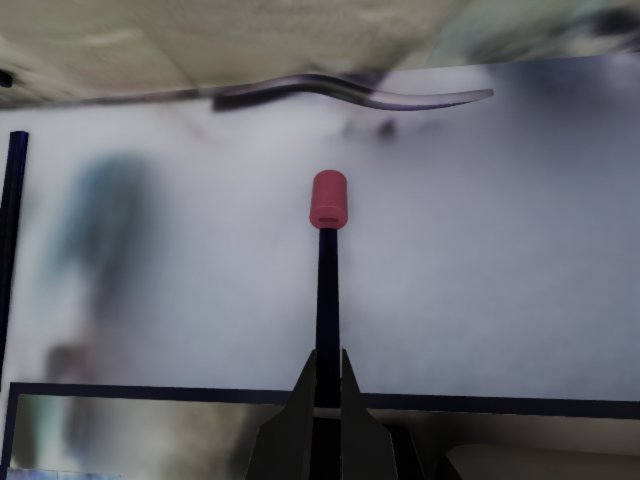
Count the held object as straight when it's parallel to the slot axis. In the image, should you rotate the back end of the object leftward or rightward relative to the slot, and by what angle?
Leftward, 2°
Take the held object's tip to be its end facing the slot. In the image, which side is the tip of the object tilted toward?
Left
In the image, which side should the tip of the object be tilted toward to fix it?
Right
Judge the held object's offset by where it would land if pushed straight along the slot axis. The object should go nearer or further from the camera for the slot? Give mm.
Nearer, 2.8 mm.
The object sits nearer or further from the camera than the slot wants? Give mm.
Further, 2.8 mm.
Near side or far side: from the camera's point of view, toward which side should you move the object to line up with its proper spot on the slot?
Near side
